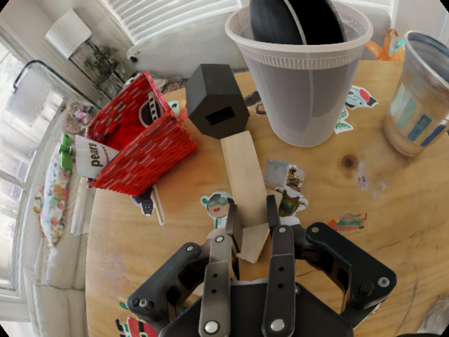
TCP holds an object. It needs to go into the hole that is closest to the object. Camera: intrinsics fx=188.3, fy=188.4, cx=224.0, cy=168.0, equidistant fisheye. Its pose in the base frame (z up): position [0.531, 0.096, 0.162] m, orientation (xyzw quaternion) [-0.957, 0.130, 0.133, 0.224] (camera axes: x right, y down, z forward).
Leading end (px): (236,137)
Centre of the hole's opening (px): (220,116)
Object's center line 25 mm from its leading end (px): (242,164)
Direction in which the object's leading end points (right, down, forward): [-0.20, -0.94, 0.28]
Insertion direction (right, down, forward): [-0.19, -0.87, 0.46]
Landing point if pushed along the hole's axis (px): (228,112)
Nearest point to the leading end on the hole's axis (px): (226,141)
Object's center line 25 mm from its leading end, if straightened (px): (243,161)
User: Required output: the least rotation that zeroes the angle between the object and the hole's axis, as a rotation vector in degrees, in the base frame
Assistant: [-11, 0, 3]
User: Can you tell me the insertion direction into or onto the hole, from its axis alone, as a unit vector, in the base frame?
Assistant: [0.00, 1.00, 0.00]
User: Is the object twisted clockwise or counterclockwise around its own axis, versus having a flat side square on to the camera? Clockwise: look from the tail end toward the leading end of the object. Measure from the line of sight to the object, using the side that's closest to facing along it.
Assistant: Counterclockwise
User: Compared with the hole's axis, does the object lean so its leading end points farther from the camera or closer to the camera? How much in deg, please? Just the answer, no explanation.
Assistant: 11.5° closer
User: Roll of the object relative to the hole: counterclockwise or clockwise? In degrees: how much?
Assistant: 1.6° clockwise
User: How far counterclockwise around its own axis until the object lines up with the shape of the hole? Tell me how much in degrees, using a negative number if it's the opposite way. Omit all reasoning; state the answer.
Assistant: 1.6
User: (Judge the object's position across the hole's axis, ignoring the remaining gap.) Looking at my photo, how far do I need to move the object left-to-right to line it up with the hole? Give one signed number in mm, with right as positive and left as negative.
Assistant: -9 mm
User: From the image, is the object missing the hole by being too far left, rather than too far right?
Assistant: No
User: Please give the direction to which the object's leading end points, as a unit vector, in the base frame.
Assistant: [0.04, 0.98, 0.20]
